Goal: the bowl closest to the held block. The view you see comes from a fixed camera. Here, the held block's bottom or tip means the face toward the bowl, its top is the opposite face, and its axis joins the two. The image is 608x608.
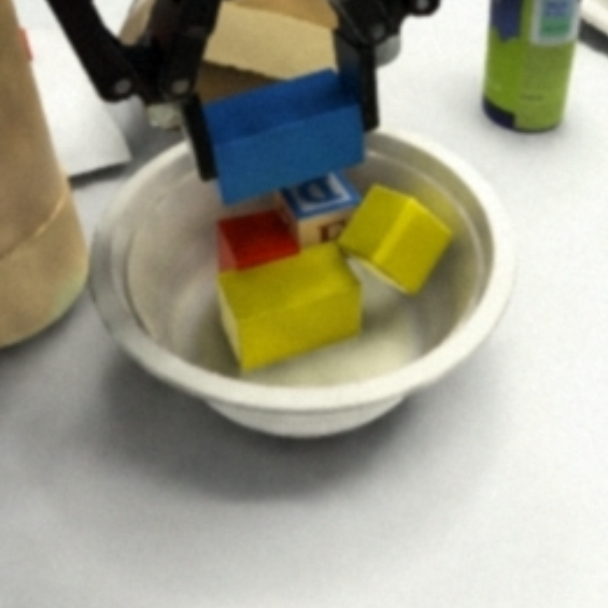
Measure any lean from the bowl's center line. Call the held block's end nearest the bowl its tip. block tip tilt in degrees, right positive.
2

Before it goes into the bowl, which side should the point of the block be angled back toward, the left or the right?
It should be angled back toward the left.

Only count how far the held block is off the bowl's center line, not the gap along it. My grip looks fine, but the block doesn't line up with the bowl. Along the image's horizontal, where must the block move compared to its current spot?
To the right of it.

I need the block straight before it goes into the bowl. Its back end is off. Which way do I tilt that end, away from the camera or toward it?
Away from the camera.

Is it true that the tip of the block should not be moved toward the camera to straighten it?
No

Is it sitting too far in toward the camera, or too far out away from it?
Too far out away from it
